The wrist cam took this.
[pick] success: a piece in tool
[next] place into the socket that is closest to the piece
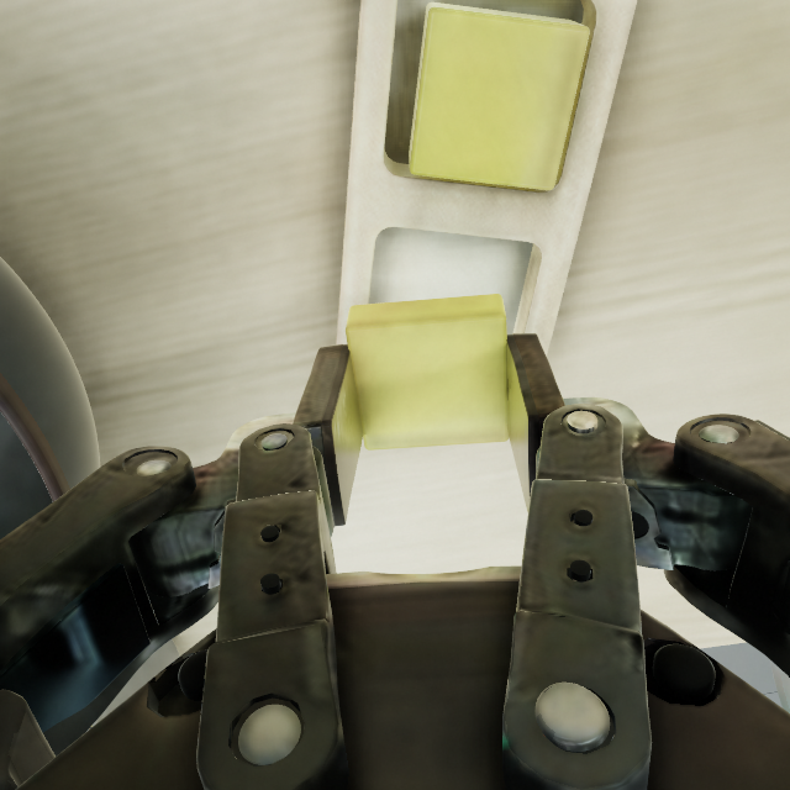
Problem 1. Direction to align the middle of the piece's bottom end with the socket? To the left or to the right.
Right
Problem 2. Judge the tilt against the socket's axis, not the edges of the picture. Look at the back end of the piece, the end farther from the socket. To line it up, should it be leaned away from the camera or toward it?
Toward it
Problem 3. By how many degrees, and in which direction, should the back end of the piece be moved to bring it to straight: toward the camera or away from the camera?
2°, toward the camera
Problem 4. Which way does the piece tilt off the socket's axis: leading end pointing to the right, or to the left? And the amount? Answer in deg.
2° right
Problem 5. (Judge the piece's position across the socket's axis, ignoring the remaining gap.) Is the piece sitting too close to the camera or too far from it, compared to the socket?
Too far
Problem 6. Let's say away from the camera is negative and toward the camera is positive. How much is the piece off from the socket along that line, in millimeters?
-2.4 mm
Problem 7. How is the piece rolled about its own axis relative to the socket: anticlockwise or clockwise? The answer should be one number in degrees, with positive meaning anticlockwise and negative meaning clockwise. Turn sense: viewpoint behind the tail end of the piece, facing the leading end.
12
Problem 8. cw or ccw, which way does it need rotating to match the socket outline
cw
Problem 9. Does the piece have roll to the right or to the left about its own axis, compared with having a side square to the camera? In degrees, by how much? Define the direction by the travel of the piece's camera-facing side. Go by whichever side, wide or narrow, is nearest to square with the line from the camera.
4° left
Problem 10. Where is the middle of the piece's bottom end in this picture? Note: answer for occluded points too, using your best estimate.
(430, 361)
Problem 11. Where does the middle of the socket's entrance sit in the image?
(448, 311)
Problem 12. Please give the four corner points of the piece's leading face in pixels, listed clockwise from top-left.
(348, 303), (502, 291), (505, 415), (367, 424)
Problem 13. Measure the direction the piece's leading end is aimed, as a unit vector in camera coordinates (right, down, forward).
[0.04, -0.56, 0.83]
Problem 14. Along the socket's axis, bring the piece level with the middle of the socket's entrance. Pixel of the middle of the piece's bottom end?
(428, 322)
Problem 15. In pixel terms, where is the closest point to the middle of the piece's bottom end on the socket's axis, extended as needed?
(453, 350)
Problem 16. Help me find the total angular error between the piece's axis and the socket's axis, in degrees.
3
